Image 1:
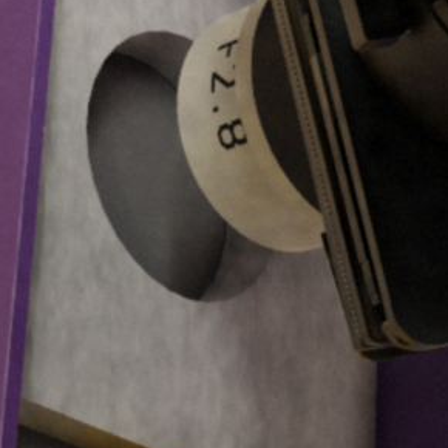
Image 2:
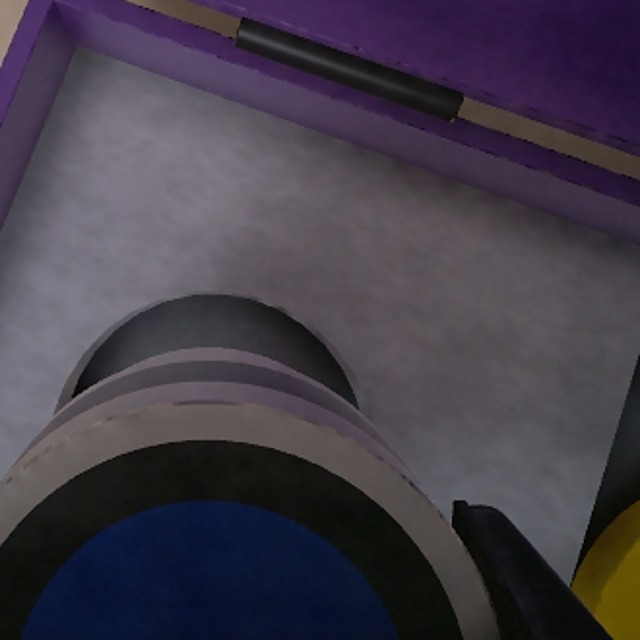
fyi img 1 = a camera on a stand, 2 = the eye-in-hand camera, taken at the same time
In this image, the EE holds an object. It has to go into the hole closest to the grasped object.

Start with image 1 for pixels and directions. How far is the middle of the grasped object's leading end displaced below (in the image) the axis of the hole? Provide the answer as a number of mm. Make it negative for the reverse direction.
-1.0

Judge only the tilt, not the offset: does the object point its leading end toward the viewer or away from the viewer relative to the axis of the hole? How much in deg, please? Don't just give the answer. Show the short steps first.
If it were straight, the object would be seen about 52° from end-on
It's seen about 44° from end-on
Its back end leans 52 - 44 = 8° toward the viewer, so its leading end points away from the viewer
Final answer: away, 8 deg

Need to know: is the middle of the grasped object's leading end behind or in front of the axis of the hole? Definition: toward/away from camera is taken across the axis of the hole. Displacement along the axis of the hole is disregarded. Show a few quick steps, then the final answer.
Leading end at (272, 130), hole at (186, 164)
Gap along the axis ≈ 27.4 mm
Pushed straight in, it lands at (171, 164)
Its miss has a component of 13.7 px toward the viewer
Scale that way ≈ 3.14 px/mm
Offset = 13.7 / 3.14 = 4.4 mm
Final answer: in front
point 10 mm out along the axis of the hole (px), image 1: (222, 152)
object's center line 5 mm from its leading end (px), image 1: (289, 124)
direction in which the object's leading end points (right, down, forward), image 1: [-0.55, 0.29, 0.78]
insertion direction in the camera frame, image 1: [-0.65, 0.29, 0.70]
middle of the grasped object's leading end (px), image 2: (209, 520)
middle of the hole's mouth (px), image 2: (211, 458)
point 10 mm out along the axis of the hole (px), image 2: (211, 467)
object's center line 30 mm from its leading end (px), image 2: (209, 618)
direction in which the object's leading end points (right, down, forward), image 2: [0.04, 0.03, 1.00]
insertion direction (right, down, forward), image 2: [0.05, 0.17, 0.98]
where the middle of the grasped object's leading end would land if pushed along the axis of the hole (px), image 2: (211, 485)
